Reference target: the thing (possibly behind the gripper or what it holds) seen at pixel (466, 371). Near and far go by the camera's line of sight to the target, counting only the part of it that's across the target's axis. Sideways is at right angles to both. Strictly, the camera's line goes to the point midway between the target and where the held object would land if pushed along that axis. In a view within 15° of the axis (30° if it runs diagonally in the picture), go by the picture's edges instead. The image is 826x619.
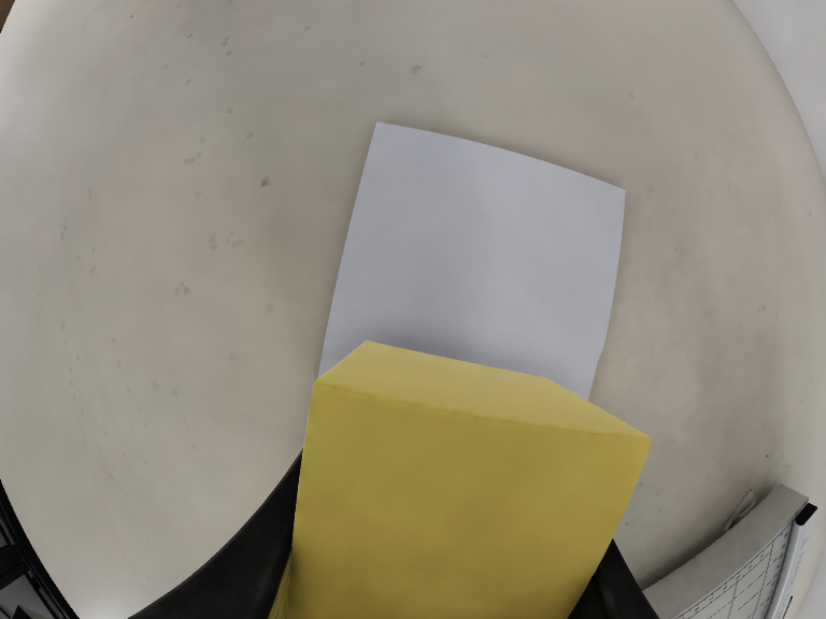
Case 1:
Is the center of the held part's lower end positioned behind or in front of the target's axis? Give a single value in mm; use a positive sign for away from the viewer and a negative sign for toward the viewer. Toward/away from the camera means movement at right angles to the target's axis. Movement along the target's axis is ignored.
+16.7
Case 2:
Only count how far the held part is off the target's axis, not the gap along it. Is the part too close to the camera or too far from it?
Too far
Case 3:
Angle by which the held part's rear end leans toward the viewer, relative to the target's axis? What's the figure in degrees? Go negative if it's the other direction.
-1
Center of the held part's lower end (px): (438, 447)
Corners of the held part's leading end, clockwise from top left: (365, 339), (547, 376), (498, 530), (334, 503)
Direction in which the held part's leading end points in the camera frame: [0.00, -0.02, 1.00]
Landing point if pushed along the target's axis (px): (435, 428)
